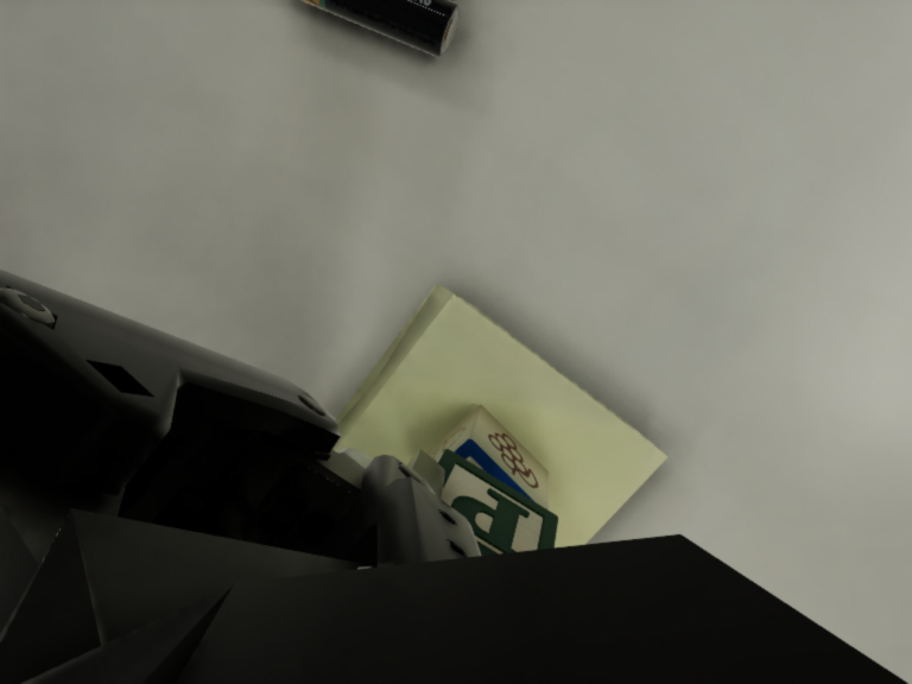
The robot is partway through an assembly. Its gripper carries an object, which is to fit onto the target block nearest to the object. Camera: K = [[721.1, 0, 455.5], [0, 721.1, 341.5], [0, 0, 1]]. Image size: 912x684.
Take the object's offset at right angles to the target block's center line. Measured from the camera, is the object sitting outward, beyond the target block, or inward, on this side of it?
Inward

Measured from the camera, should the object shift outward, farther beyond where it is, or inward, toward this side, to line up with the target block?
Outward

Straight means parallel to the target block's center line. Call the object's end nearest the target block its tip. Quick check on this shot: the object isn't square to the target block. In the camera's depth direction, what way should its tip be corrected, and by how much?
Away from the camera, 3°

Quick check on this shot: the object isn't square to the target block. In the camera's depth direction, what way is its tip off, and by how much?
Toward the camera, 3°

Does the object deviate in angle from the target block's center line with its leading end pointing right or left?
Right

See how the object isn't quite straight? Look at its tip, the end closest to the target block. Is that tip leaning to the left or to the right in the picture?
Right

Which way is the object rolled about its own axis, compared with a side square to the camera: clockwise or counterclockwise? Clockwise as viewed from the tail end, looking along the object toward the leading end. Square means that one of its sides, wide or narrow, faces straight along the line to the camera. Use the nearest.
Clockwise

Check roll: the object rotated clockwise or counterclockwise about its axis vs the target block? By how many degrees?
15° counterclockwise

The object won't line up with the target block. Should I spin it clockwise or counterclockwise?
Spin it 15° clockwise.
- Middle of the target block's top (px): (469,512)
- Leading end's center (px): (470,529)
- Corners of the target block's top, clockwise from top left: (391,508), (469,437), (549,516), (469,583)
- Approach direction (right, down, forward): [0.13, -0.23, 0.96]
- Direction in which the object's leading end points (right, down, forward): [0.21, -0.27, 0.94]
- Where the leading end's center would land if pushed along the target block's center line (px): (480,486)
